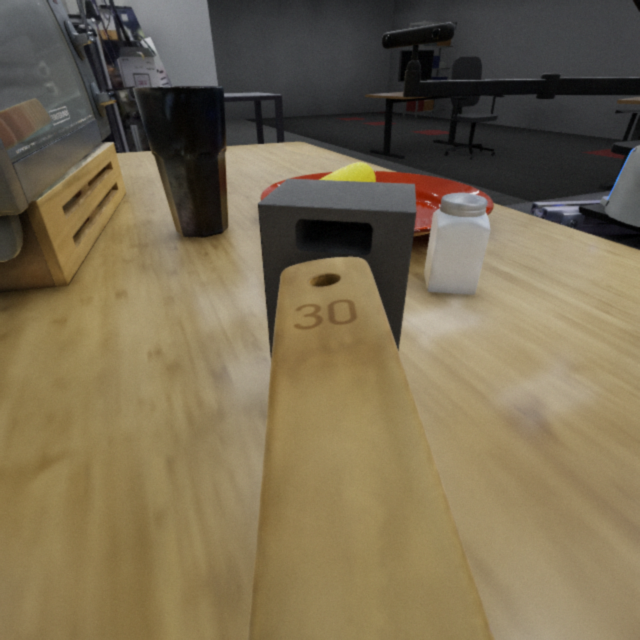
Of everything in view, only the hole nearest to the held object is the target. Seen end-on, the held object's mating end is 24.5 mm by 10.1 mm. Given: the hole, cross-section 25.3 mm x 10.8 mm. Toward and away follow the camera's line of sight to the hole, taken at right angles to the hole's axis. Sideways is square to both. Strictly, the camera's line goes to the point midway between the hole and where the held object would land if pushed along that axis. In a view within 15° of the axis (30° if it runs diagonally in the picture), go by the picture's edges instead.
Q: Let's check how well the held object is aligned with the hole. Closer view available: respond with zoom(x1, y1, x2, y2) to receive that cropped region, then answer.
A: zoom(120, 140, 470, 490)
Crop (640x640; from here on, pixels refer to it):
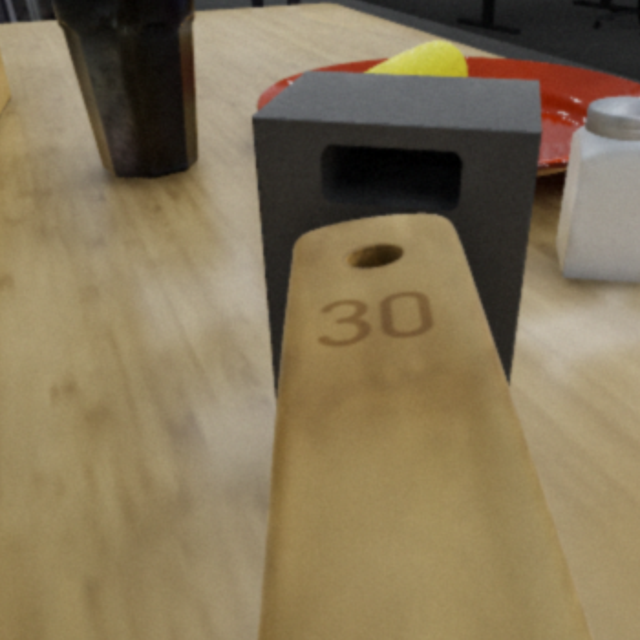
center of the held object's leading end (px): (373, 240)
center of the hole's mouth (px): (389, 177)
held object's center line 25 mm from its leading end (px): (382, 316)
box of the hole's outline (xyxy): [320, 143, 462, 211]
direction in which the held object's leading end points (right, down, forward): [-0.03, -0.50, 0.86]
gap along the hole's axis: 18.0 mm
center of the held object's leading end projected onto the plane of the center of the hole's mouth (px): (391, 199)
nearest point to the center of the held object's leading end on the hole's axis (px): (371, 216)
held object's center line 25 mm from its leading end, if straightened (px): (339, 318)
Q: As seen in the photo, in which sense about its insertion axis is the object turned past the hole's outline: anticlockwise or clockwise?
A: anticlockwise
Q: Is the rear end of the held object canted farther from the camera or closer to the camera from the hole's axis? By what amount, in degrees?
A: 6° closer
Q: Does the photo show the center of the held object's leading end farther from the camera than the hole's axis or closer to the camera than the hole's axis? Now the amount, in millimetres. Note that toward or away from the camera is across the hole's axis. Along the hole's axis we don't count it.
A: 3.5 mm farther
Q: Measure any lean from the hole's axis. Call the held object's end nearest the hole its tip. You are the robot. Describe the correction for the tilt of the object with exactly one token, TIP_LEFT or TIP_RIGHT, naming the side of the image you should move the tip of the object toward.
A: TIP_RIGHT
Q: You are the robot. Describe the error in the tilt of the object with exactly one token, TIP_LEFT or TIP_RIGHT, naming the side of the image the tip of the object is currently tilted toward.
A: TIP_LEFT
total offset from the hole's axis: 4.0 mm
